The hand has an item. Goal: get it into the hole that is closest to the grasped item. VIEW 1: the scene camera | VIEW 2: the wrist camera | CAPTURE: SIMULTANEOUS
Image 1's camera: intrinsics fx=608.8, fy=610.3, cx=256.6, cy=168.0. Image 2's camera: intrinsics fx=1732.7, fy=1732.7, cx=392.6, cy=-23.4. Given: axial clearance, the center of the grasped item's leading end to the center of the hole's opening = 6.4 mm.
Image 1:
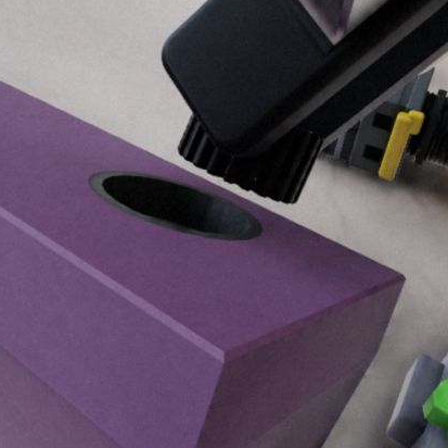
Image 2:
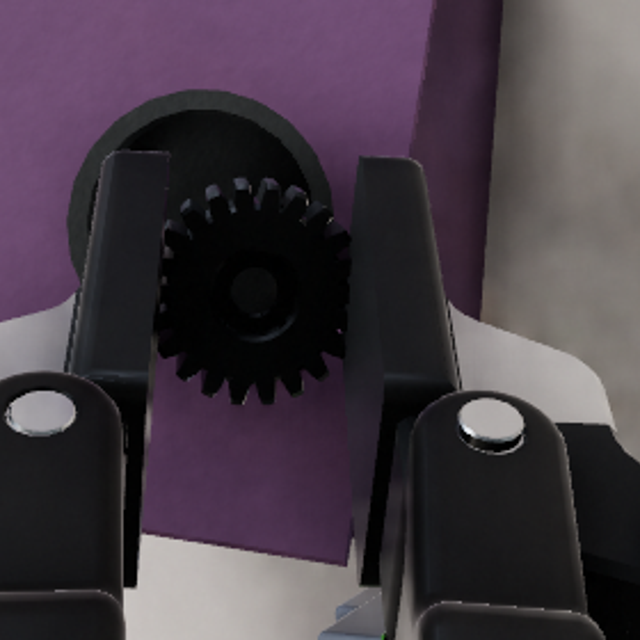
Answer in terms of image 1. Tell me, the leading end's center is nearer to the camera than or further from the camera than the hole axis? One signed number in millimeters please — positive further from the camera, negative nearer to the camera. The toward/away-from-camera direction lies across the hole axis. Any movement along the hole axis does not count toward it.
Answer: 3
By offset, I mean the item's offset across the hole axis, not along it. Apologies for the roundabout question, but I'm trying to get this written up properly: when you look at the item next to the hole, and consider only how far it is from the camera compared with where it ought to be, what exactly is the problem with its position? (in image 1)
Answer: It's too far from the camera
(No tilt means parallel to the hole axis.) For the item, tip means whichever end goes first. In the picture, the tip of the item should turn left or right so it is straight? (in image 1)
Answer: right
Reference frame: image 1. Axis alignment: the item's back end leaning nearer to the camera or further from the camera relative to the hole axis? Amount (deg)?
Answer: Further, 3.7°
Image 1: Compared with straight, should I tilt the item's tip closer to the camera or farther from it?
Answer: Farther from the camera.
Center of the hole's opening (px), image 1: [177, 202]
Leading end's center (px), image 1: [236, 177]
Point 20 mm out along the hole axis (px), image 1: [214, 84]
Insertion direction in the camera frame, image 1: [-0.31, 0.93, 0.17]
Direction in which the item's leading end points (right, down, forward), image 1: [-0.40, 0.91, 0.10]
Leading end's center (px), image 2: [251, 281]
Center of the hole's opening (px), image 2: [200, 222]
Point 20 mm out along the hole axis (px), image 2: [181, 225]
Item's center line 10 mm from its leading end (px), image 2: [254, 292]
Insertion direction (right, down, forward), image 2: [-0.01, 0.13, 0.99]
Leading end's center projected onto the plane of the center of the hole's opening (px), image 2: [255, 278]
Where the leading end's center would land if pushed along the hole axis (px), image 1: [225, 212]
